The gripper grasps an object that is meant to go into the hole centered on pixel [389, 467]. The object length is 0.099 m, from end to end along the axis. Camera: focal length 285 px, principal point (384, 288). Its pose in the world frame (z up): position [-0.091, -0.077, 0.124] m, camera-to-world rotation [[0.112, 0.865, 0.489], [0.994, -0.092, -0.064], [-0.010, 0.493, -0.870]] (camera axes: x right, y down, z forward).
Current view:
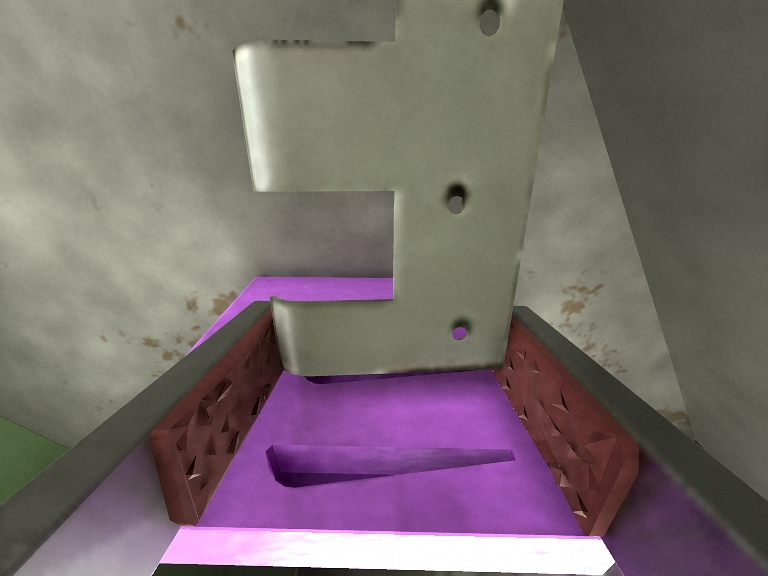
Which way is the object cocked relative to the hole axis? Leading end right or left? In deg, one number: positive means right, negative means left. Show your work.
Leading end at (390, 370)
50 mm back along its center line: (391, 120)
If it were straight, that would be at (394, 113)
The difference has a component of 3.8 px left
At about 6.49 px/mm, that's 3.8 / 6.49 = 0.6 mm
Its tail end leans asin(0.6 / 50) = 1° that way, so its leading end points right
Answer: 1
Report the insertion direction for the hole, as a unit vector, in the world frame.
[0.99, -0.11, 0.00]
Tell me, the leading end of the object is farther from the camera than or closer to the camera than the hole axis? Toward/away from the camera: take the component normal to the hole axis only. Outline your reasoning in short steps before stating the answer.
Leading end at (390, 370), hole at (389, 467)
Gap along the axis ≈ 15.8 mm
Pushed straight in, it lands at (389, 415)
Its miss has a component of 50.9 px farther from the camera
Scale that way ≈ 4.05 px/mm
Offset = 50.9 / 4.05 = 12.6 mm
Answer: Farther
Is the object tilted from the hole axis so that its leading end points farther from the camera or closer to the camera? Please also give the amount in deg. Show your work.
If it were straight, the object would be seen about 44° from end-on
It's seen about 54° from end-on
Its tail end leans 54 - 44 = 10° farther from the camera, so its leading end points closer to the camera
Answer: 10° closer
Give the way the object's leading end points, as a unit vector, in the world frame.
[0.98, -0.10, 0.17]
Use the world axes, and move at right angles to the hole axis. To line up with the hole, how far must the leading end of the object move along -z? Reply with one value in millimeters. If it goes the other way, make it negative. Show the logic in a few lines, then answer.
Move right ≈ 0.1 mm, along [0.11, 0.99, 0.02]
Move farther from the camera ≈ -12.6 mm, along [0.00, 0.02, -1.00]
z: 0.1 × 0.02 + -12.6 × -1.0 = 12.6 mm
Answer: -12.6
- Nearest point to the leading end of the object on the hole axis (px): (390, 420)
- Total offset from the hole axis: 12.6 mm
